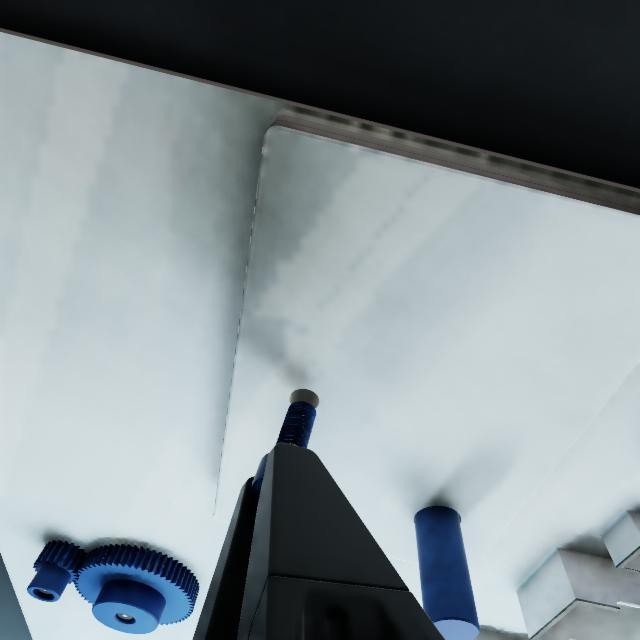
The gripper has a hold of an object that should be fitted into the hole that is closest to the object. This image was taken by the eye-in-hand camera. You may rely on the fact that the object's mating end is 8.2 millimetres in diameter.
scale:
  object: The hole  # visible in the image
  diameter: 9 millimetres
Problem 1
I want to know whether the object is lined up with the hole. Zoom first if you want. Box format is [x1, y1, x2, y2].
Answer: [240, 360, 350, 470]
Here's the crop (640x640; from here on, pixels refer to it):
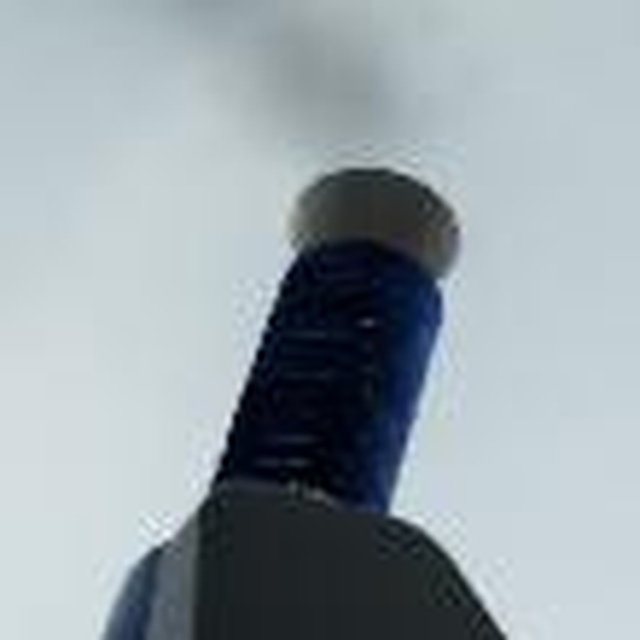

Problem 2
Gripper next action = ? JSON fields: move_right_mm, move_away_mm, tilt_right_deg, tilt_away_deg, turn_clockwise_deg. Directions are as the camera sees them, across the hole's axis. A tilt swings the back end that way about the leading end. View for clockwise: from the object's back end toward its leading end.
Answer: {"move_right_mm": 0.0, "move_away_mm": 2.4, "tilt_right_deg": 6, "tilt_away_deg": 0, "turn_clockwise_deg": 0}

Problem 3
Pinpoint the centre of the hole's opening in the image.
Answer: (373,234)

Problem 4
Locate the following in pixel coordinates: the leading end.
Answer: (363,296)

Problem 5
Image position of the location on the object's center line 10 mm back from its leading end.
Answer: (316,447)

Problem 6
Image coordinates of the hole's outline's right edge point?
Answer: (458,249)

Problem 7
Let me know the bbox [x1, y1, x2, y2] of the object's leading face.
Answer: [283, 234, 444, 356]

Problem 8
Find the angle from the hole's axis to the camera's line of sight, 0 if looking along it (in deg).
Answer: 44

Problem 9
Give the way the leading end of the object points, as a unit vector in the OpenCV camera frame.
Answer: [0.19, -0.52, 0.83]

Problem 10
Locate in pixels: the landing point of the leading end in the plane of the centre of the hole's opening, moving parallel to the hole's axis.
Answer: (380,202)
